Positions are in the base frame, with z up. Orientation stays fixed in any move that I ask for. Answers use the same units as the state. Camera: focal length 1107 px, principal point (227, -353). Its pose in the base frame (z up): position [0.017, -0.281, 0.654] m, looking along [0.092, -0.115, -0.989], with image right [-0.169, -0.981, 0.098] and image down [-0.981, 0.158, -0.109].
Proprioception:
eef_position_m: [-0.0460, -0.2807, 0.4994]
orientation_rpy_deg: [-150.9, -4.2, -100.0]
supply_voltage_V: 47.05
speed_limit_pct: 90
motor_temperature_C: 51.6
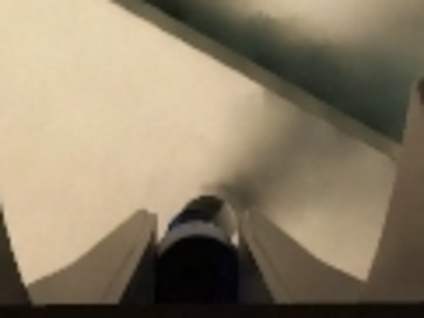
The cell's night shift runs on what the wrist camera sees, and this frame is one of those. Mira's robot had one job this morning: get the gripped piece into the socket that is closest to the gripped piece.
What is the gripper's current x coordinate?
-0.0460 m
